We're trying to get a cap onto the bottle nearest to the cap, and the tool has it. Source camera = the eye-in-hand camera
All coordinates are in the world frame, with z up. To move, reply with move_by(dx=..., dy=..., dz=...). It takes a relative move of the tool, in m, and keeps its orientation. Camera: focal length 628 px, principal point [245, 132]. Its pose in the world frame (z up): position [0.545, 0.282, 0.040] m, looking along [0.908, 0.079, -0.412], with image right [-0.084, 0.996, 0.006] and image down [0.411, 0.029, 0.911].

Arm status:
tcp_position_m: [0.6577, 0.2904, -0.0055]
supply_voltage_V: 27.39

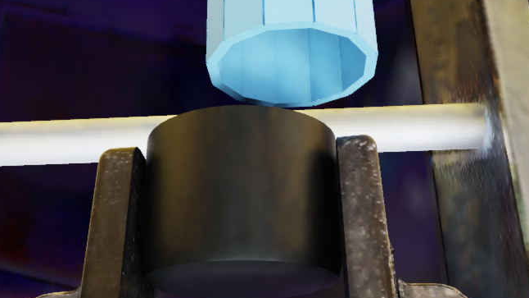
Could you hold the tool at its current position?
move_by(dx=0.0000, dy=0.0000, dz=0.0000)
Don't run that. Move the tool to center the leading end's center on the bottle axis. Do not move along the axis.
move_by(dx=-0.0143, dy=0.0083, dz=0.0000)
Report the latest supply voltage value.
27.39 V
